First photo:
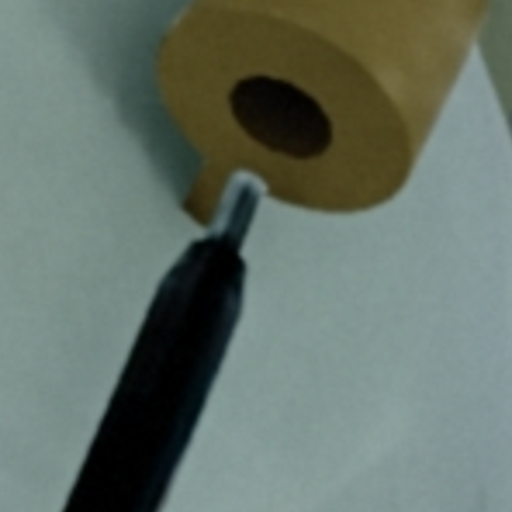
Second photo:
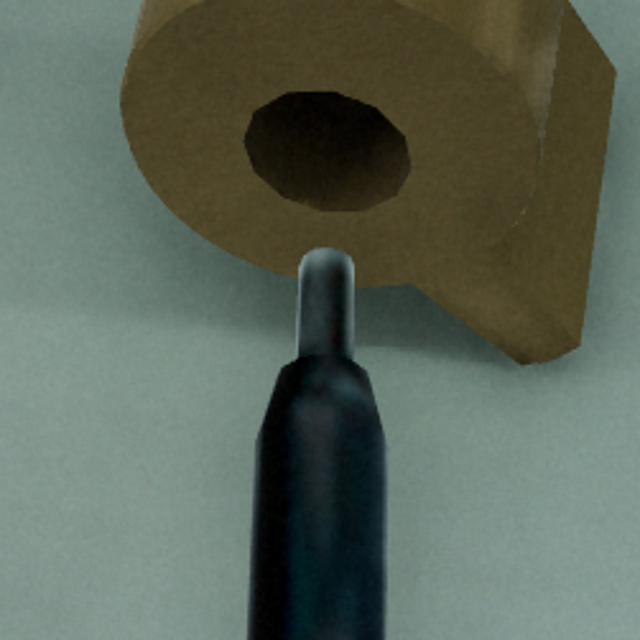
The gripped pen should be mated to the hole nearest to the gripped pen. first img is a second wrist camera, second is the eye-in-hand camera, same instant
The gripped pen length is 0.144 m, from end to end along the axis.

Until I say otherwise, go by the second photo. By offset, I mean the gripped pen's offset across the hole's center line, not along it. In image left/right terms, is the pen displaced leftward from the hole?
No

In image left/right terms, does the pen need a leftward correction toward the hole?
Yes

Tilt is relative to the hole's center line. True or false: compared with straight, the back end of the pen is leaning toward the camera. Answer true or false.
true

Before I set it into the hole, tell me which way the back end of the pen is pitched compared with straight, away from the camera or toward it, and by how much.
Toward the camera by 3.9°

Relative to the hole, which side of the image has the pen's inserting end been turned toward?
Left
